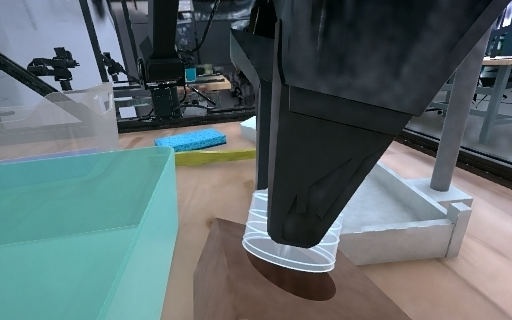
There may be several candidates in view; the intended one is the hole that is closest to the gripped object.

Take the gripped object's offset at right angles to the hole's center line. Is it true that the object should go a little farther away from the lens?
Yes
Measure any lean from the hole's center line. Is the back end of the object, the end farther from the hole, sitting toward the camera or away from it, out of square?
Away from it
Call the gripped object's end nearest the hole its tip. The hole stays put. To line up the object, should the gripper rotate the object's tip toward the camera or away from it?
Rotate the tip 6.9° away from the camera.
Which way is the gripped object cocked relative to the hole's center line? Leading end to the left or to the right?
Right
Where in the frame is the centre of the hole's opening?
(290, 265)
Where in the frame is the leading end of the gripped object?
(286, 252)
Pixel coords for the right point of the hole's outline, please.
(336, 289)
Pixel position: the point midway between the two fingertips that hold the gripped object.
(282, 231)
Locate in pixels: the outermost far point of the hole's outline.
(296, 249)
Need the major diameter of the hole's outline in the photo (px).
100 px
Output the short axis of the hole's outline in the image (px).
42 px
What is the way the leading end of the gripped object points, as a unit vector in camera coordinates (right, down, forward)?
[-0.21, 0.98, -0.07]
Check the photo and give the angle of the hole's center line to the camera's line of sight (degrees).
65.7°
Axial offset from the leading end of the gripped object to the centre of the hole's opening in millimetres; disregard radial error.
3.9 mm
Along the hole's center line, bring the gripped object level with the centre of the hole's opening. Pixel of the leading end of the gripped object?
(282, 263)
